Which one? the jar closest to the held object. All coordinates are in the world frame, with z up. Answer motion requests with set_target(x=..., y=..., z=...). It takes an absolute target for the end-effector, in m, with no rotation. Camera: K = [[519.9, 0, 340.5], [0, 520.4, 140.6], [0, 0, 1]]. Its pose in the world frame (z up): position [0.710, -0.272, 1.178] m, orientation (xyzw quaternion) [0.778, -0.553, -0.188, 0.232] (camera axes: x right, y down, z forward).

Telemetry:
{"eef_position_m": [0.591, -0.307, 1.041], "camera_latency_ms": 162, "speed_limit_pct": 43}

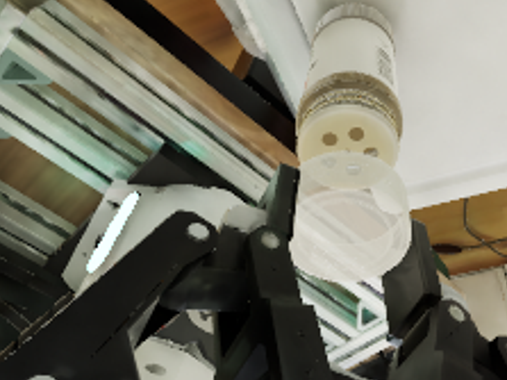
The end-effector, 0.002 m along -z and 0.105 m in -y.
set_target(x=0.591, y=-0.412, z=1.039)
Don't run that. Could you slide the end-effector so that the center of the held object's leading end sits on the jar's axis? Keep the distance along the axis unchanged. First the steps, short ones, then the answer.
Now at [0.591, -0.307, 1.041]
Move by [0.005, 0.001, 0.000]
x: 0.591 + 0.005 = 0.596
y: -0.307 + 0.001 = -0.306
z: 1.041 + 0.000 = 1.041
So: set_target(x=0.596, y=-0.306, z=1.041)
